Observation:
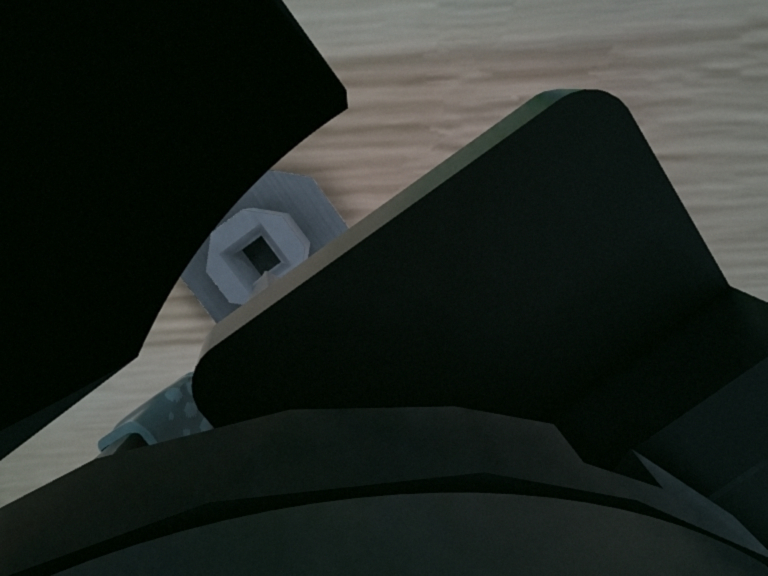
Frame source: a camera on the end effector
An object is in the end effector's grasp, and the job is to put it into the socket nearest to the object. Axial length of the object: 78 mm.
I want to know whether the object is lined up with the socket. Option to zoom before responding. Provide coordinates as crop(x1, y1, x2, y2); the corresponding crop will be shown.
crop(160, 180, 390, 410)
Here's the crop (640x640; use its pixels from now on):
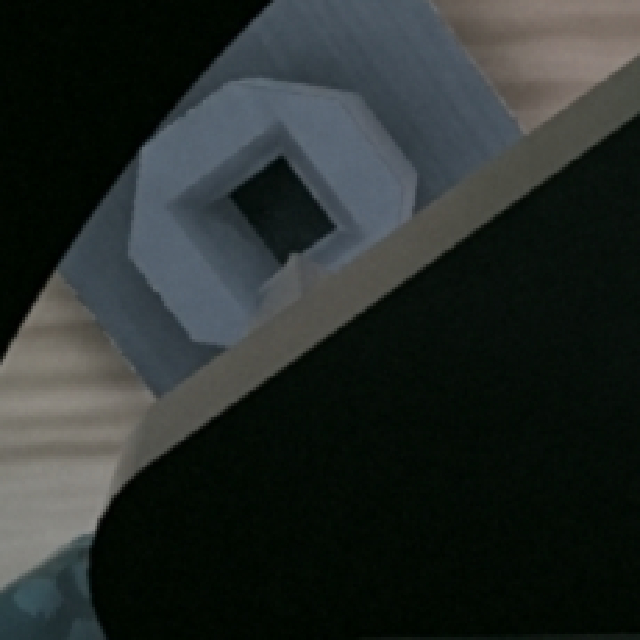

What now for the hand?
Tilt the object's rear end 9° left and 13° toward the top of the picture, pivoting on its leading end. Twist it 22° clockwise, as seen from its rear end. Move the object 0.67 cm left and 0.44 cm toward the top of the picture. Then guide it straight in.
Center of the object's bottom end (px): (309, 304)
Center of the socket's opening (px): (266, 221)
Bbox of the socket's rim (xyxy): [172, 128, 359, 313]
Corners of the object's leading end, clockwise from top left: (294, 246), (372, 289), (325, 361), (247, 320)
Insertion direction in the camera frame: [-0.04, -0.12, 0.99]
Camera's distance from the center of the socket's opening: 19.7 cm
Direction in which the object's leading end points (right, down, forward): [-0.19, -0.35, 0.92]

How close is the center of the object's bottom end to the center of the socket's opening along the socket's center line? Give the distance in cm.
Can't tell exactly from nearly end-on: roughly 1.40 to 3.50 cm. A look from the side would help.
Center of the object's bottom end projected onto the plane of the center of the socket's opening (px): (340, 269)
